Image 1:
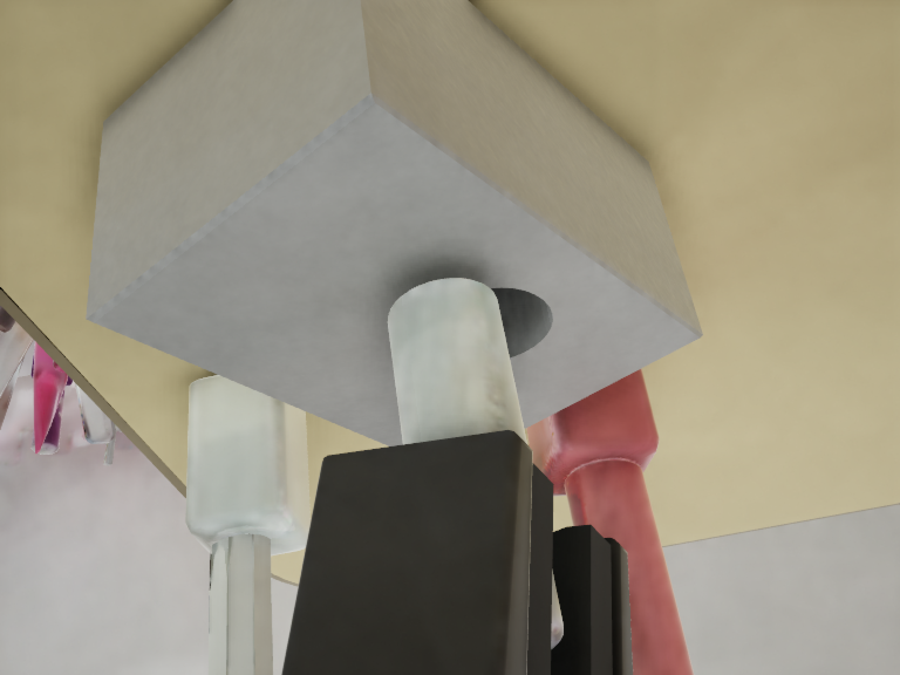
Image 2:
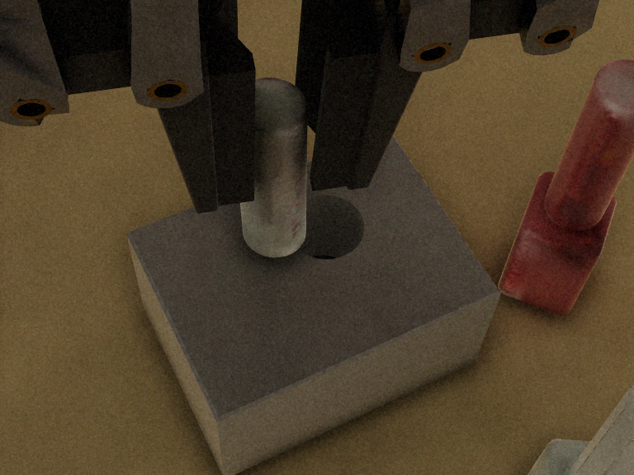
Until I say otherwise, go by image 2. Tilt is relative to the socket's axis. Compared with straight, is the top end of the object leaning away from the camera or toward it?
Away

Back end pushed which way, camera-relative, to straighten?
Toward the camera.

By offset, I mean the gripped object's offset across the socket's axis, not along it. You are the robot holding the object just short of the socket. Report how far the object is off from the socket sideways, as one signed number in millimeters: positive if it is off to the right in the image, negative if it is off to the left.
-12.2 mm

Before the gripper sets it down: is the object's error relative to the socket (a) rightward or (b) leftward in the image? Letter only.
b

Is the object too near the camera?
Yes
